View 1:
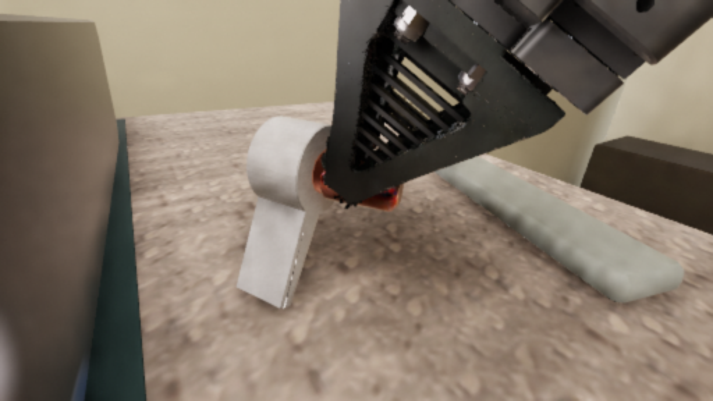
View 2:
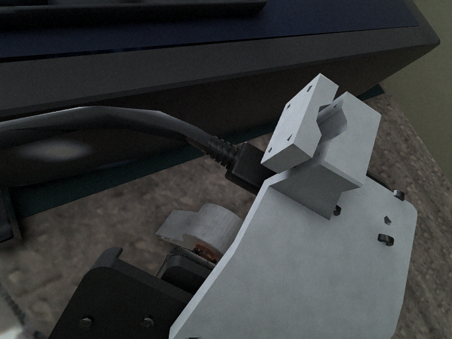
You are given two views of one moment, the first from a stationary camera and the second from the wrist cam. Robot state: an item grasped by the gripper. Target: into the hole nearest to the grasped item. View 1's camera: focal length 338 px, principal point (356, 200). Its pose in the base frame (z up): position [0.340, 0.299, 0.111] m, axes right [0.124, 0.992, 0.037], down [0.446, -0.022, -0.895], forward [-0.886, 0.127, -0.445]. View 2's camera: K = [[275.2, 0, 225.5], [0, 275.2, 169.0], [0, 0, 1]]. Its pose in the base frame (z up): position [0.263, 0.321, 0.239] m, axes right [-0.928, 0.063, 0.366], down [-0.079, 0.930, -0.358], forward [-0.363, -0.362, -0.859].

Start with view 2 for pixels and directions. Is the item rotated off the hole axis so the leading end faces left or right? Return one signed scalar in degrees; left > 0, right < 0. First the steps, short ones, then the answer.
Leading end at (202, 252)
10 mm back along its center line: (196, 266)
If it were straight, that would be at (194, 265)
The difference has a component of 2.1 px right
At about 1.53 px/mm, that's 2.1 / 1.53 = 1.4 mm
Its rear end leans asin(1.4 / 10) = 8° that way, so its leading end points left
Answer: 8
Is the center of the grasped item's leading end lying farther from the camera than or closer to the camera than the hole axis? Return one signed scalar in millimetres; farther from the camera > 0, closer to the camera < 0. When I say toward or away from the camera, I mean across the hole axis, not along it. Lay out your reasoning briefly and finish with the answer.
View 2: leading end at (202, 252), hole at (206, 252)
View 1: leading end at (325, 180), hole at (325, 171)
Let g be the gap along the axis, d the offset away from view 2's camera, and s the offset to the right in view 2
s ≈ -2.0 mm
In view 2 it looks 1.6 mm out along the axis: 0.97 g + 0.25 d = 1.6
In view 1 it looks 3.7 mm across the axis (down is positive): 0.8 d - 0.6 s = 3.7
Solving: g = 0.8 mm, d = 3.1 mm
Answer: 3.1
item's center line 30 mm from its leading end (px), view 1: (392, 193)
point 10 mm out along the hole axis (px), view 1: (345, 176)
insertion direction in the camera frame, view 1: [-0.87, -0.24, 0.42]
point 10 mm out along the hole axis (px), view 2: (198, 265)
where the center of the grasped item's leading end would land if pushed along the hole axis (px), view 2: (203, 251)
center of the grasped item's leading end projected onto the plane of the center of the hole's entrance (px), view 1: (323, 179)
